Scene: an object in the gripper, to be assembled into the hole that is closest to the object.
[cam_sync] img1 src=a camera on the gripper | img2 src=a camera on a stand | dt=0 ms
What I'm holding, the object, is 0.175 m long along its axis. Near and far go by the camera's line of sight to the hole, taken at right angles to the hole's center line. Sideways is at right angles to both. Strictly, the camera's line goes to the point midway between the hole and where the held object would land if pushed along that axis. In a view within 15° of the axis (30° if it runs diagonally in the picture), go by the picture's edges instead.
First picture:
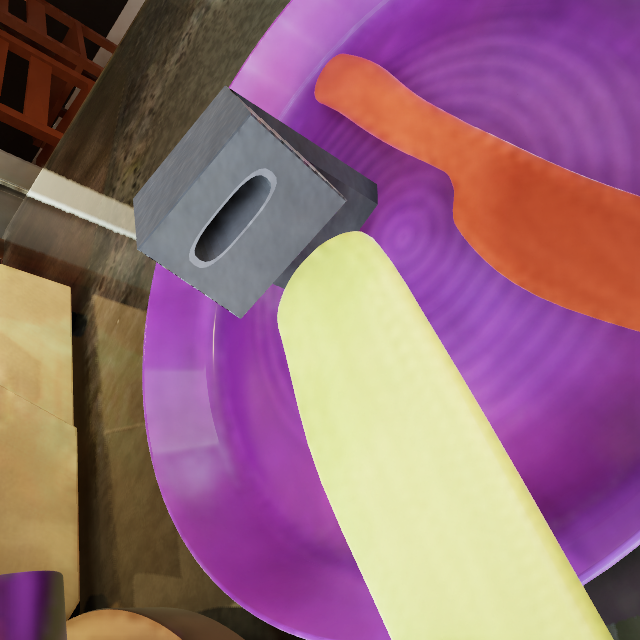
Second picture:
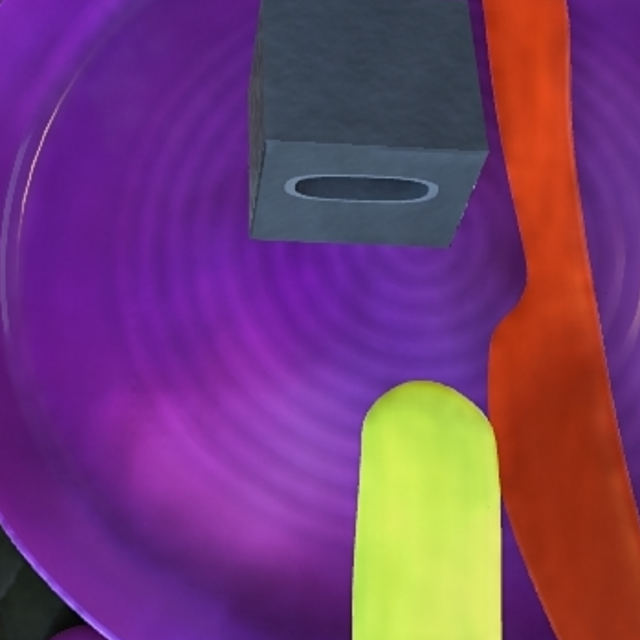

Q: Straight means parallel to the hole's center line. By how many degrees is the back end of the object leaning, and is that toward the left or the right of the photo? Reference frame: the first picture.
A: 3°, toward the left.

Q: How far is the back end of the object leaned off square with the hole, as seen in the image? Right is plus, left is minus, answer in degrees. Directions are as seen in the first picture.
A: -3°

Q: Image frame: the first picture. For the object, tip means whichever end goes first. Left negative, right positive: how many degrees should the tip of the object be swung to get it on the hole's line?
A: -3°

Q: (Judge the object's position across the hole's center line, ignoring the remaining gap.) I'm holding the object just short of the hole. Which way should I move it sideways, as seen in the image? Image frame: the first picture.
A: Left.

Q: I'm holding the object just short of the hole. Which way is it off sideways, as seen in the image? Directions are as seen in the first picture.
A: Right.
